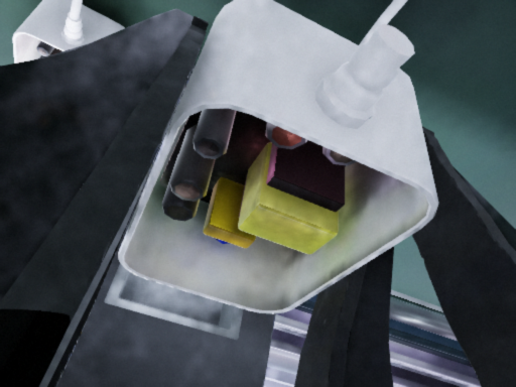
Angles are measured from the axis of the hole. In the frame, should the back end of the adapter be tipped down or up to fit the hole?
down
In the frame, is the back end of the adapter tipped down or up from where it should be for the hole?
up
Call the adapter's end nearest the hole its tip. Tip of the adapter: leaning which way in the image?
Left
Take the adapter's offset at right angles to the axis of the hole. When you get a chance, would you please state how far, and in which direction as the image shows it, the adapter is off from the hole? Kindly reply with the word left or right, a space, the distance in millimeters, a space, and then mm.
left 5.3 mm
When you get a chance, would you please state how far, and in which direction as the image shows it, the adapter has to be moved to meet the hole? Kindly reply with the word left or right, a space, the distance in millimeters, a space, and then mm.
right 5.3 mm
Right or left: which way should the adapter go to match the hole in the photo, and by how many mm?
Right, 5.3 mm
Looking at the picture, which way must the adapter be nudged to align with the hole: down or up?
Up
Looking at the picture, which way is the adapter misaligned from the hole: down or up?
Down
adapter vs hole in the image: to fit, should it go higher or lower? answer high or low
high
